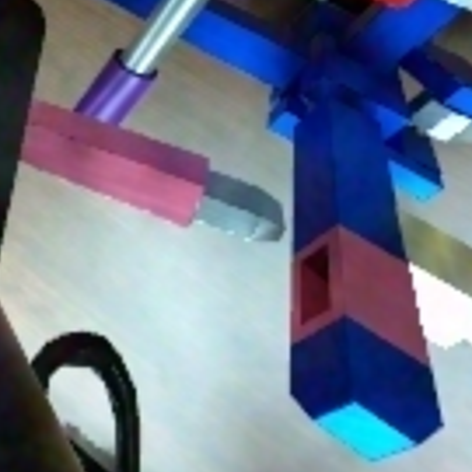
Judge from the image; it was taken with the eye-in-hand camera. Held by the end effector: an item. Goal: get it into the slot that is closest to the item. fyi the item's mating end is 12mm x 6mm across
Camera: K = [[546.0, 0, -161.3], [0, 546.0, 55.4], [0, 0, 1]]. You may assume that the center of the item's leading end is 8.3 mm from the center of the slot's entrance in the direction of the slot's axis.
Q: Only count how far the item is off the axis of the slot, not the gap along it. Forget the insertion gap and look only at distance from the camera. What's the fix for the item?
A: Move it toward the camera.
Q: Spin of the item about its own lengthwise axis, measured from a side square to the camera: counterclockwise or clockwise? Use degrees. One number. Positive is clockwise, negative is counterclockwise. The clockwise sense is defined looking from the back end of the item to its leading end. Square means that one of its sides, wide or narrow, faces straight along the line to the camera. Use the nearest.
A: 26
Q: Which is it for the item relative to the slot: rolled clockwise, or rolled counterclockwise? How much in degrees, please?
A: Counterclockwise, 10°
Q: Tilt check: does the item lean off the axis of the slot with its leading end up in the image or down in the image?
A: Up
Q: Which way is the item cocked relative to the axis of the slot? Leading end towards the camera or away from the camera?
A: Towards
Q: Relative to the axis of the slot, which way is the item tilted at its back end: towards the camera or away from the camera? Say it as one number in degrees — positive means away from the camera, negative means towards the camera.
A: 7
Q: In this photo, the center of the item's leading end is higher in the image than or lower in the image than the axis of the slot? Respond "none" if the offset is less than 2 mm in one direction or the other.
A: Higher
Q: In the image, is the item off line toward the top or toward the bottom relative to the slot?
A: Toward the top
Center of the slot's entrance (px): (315, 283)
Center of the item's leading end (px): (280, 222)
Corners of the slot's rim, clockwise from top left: (301, 263), (328, 244), (331, 307), (300, 325)
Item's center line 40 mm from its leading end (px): (62, 141)
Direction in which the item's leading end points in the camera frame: [0.82, 0.30, -0.49]
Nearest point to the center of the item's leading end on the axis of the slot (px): (266, 252)
